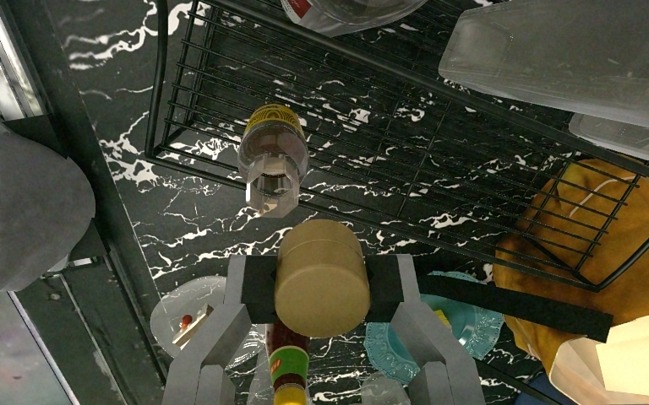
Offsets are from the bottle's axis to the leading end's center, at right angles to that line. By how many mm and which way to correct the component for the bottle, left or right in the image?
16 mm left
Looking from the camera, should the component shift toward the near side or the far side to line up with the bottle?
Near side
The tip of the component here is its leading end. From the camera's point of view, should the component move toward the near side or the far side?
Toward the near side.
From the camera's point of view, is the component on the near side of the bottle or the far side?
The far side.
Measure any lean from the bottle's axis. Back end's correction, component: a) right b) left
a
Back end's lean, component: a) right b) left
b
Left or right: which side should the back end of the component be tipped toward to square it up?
Right
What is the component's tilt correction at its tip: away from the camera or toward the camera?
The tip needs 5.3° away from the camera.
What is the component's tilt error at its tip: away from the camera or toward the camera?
The tip is off by 5.3° toward the camera.
